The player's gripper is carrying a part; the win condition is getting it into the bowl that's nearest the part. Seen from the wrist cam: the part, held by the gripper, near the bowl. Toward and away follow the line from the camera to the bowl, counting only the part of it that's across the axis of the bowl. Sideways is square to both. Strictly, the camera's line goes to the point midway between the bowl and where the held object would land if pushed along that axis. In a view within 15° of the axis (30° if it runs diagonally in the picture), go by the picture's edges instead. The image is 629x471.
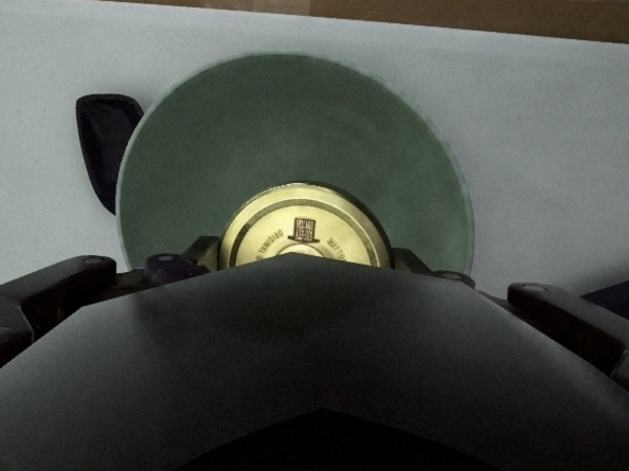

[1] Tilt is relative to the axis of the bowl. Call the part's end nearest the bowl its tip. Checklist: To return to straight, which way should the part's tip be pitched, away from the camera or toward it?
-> The tip should be pitched 11° toward the camera.

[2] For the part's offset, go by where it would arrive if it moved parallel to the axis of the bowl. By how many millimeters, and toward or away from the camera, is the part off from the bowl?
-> 1.1 mm away from the camera.

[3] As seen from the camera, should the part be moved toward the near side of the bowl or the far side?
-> near

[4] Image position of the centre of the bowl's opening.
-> (275, 237)

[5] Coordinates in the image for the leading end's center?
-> (304, 266)

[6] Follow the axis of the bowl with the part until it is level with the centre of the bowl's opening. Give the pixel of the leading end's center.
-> (308, 256)

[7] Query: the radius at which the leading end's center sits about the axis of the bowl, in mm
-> 15.1 mm
